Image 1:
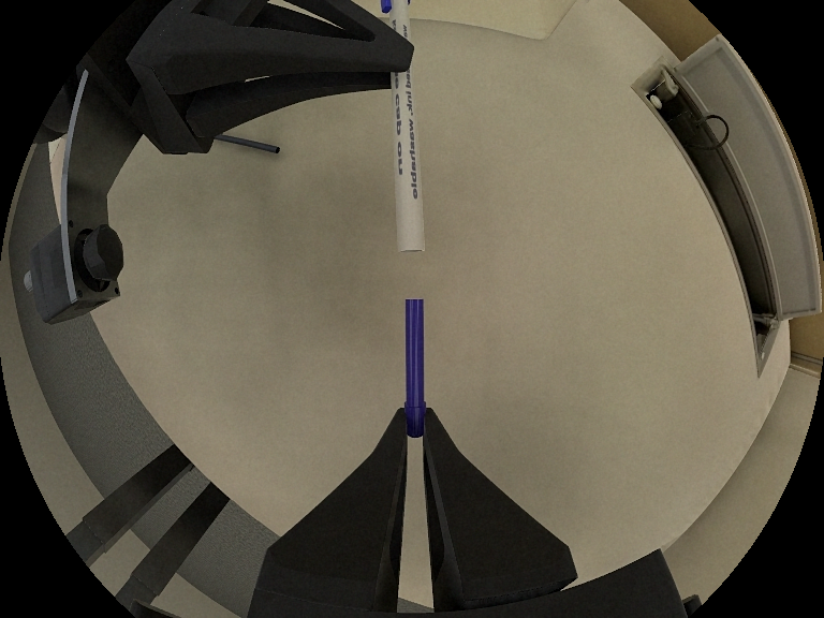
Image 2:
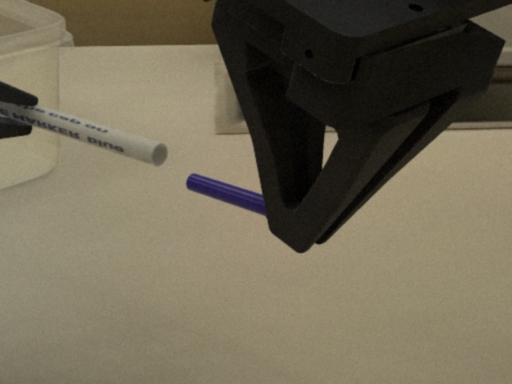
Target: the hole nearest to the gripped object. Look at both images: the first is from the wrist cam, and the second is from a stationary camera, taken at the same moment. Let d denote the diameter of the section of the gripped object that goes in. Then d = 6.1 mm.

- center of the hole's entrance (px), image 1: (411, 251)
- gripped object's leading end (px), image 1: (414, 298)
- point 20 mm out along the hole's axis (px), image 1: (414, 316)
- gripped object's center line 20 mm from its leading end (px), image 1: (414, 358)
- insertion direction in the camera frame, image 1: [-0.05, -0.99, -0.11]
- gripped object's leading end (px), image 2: (192, 181)
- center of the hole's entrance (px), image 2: (159, 154)
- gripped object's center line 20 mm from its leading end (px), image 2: (235, 195)
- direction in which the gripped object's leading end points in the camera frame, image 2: [-0.73, -0.23, 0.64]
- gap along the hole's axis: 15.1 mm
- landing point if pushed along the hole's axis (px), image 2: (160, 171)
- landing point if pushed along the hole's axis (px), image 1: (412, 252)

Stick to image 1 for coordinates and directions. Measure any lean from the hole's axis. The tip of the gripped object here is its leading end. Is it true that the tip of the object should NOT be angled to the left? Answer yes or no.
no

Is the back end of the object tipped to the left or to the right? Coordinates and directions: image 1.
left

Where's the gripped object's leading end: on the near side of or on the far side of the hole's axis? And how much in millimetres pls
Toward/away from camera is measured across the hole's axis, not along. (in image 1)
6.2 mm to the far side

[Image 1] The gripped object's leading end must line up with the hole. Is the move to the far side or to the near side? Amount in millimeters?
6.2 mm to the near side

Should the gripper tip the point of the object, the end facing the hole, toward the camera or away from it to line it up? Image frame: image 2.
Toward the camera

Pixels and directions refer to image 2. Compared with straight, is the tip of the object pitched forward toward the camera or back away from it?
The tip is pitched back away from the camera.
